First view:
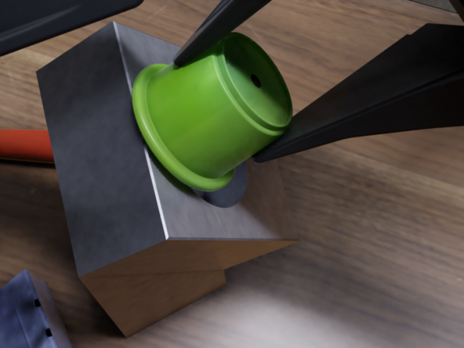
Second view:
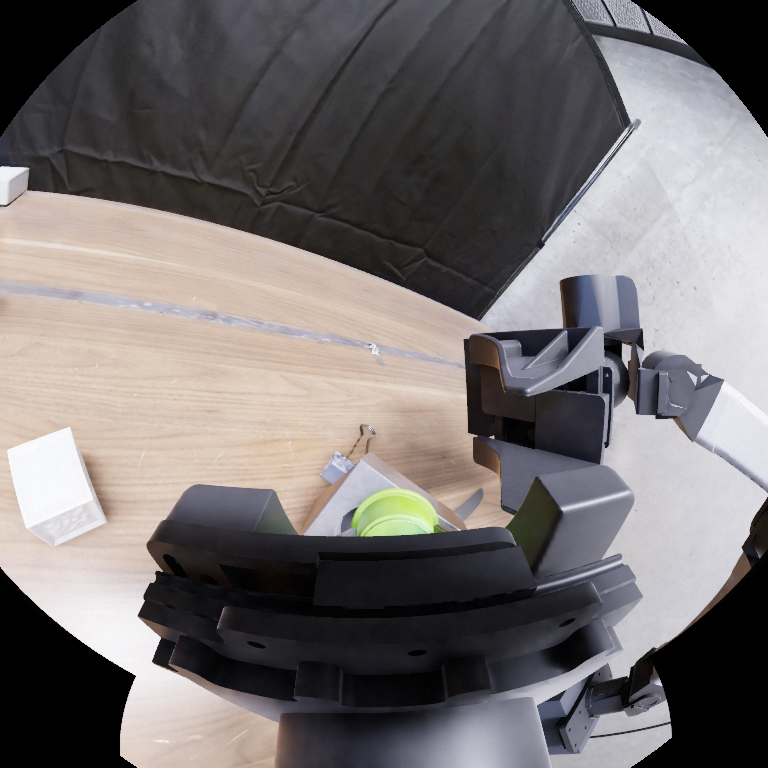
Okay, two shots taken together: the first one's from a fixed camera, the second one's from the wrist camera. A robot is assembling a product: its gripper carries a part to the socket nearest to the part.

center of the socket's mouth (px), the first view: (205, 142)
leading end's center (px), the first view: (184, 128)
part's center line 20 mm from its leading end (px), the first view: (225, 101)
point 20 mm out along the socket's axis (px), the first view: (248, 121)
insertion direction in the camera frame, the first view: [-0.79, 0.36, 0.49]
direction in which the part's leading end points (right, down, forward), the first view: [-0.74, 0.43, 0.51]
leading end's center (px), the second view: (395, 529)
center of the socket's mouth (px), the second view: (376, 545)
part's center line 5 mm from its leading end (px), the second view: (395, 532)
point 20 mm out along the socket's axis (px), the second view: (371, 558)
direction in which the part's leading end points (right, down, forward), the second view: [0.00, 0.10, 1.00]
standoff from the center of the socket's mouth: 3 mm
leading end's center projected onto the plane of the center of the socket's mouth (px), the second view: (395, 527)
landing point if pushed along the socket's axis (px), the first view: (177, 131)

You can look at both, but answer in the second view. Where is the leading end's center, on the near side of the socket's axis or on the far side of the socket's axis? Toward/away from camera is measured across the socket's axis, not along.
near side

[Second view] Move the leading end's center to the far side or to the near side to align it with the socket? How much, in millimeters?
14 mm to the far side

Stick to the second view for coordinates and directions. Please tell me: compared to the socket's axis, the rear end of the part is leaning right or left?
right
